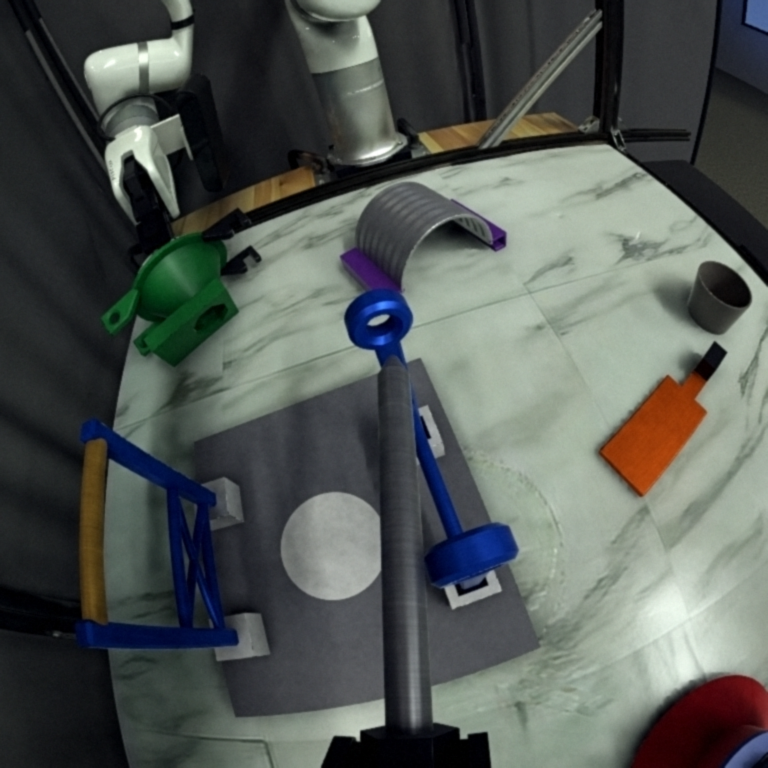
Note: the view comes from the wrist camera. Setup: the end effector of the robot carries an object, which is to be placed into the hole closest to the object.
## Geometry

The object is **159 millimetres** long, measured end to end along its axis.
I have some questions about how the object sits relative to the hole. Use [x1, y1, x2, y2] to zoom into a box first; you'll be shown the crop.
[310, 280, 470, 440]
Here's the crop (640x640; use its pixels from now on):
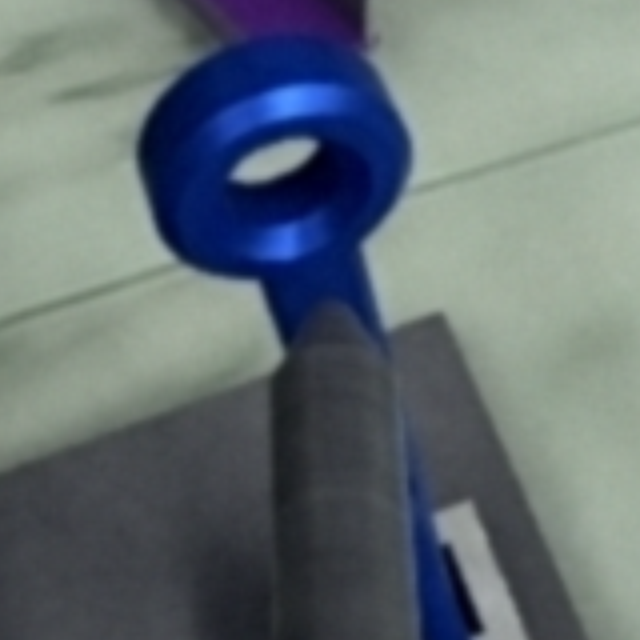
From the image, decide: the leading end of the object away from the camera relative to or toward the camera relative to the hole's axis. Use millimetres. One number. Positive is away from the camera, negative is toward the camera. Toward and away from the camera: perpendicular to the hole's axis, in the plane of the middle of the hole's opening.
-0.3
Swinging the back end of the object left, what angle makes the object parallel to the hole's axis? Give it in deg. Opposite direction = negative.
-13.4
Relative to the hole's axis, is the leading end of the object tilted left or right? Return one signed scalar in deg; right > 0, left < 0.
13.4
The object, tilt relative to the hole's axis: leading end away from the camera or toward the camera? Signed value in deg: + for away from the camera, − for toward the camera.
8.0
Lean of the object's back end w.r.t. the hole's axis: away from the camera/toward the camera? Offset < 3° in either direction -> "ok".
Toward
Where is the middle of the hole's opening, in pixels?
[290, 201]
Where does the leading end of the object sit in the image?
[330, 313]
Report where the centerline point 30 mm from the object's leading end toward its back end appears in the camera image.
[343, 572]
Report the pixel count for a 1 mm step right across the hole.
9.7
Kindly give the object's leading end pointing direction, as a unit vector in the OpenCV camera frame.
[-0.02, -0.77, 0.64]
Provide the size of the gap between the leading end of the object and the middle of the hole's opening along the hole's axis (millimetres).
15.5 mm
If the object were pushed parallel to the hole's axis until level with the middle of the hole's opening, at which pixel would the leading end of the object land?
[285, 201]
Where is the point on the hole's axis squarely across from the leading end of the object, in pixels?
[335, 313]
